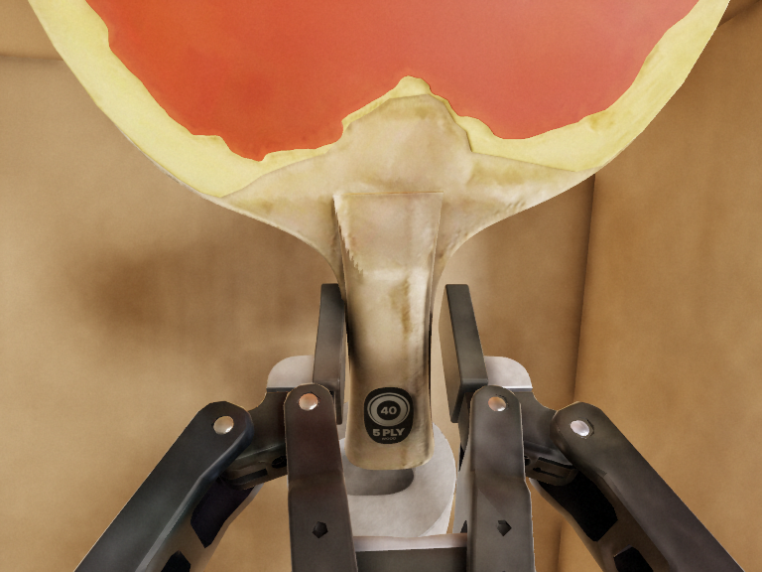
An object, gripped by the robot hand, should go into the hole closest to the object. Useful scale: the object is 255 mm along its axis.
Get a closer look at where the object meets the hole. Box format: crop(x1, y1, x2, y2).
crop(210, 120, 660, 570)
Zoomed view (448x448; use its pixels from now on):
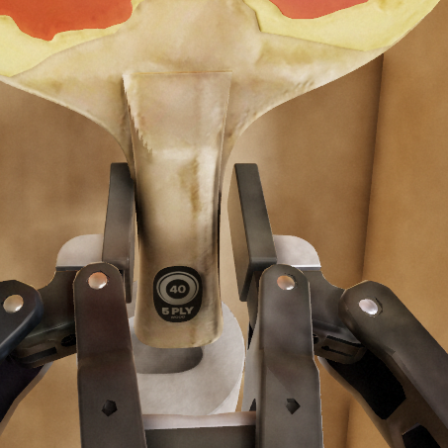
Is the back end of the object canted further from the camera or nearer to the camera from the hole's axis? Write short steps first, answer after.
Leading end at [178, 322]
50 mm back along its center line: [181, 219]
If it were straight, that would be at [180, 228]
The difference has a component of 9.8 px further from the camera
At about 2.28 px/mm, that's 9.8 / 2.28 = 4.3 mm
Its back end leans asin(4.3 / 50) = 5° that way, so its leading end points nearer to the camera
Final answer: Further
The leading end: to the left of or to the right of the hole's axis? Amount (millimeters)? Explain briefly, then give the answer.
Leading end at [178, 322], hole at [160, 343]
Gap along the axis ≈ 14.5 mm
Pushed straight in, it lands at [178, 344]
Its miss has a component of 17.5 px to the right
Scale that way ≈ 2.55 px/mm
Offset = 17.5 / 2.55 = 6.9 mm
Final answer: 6.9 mm right
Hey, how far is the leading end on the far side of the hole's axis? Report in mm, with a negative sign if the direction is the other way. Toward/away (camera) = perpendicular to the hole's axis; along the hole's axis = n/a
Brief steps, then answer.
Leading end at [178, 322], hole at [160, 343]
Gap along the axis ≈ 14.5 mm
Pushed straight in, it lands at [178, 344]
Its miss has a component of 1.4 px nearer to the camera
Scale that way ≈ 2.31 px/mm
Offset = 1.4 / 2.31 = 0.6 mm
Final answer: -0.6
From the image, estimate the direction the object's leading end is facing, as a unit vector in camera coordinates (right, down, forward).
[-0.01, 0.83, 0.55]
